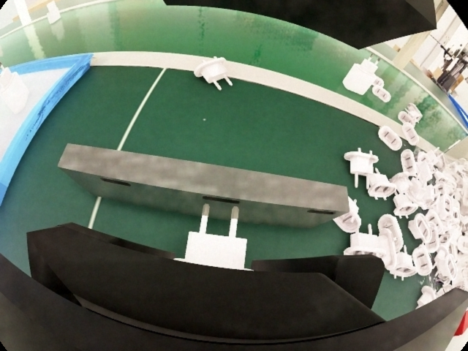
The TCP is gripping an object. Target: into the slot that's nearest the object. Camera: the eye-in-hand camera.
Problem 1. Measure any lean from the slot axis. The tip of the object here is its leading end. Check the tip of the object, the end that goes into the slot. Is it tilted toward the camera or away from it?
Toward the camera

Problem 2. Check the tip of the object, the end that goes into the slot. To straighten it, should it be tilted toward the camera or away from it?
Away from it
